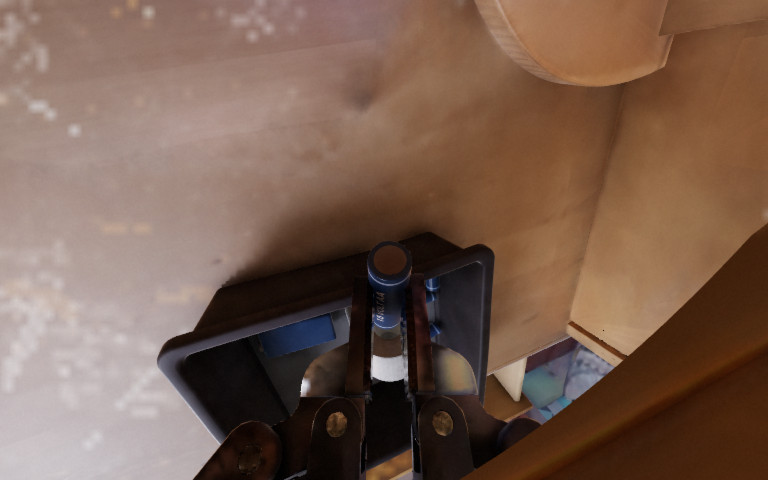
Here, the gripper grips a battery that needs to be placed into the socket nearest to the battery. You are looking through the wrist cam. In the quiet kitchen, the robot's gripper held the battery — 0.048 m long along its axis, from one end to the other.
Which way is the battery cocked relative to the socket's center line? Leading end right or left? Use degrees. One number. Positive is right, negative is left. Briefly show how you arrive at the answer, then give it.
Leading end at (386, 314)
30 mm back along its center line: (387, 284)
If it were straight, that would be at (382, 271)
The difference has a component of 3.8 px right
At about 2.68 px/mm, that's 3.8 / 2.68 = 1.4 mm
Its tail end leans asin(1.4 / 30) = 3° that way, so its leading end points left
Final answer: -3
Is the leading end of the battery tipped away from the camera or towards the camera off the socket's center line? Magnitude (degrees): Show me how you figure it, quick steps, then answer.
Leading end at (386, 314)
30 mm back along its center line: (387, 284)
If it were straight, that would be at (382, 271)
The difference has a component of 11.8 px towards the camera
At about 2.11 px/mm, that's 11.8 / 2.11 = 5.6 mm
Its tail end leans asin(5.6 / 30) = 11° that way, so its leading end points away from the camera
Final answer: 11° away
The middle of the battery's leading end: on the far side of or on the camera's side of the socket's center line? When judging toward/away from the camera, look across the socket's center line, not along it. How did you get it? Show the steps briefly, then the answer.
Leading end at (386, 314), socket at (388, 323)
Gap along the axis ≈ 13.4 mm
Pushed straight in, it lands at (387, 329)
Its miss has a component of 5.4 px towards the camera
Scale that way ≈ 1.86 px/mm
Offset = 5.4 / 1.86 = 2.9 mm
Final answer: camera's side
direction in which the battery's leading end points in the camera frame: [-0.01, 0.59, 0.81]
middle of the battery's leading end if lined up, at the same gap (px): (386, 308)
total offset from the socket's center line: 2.9 mm
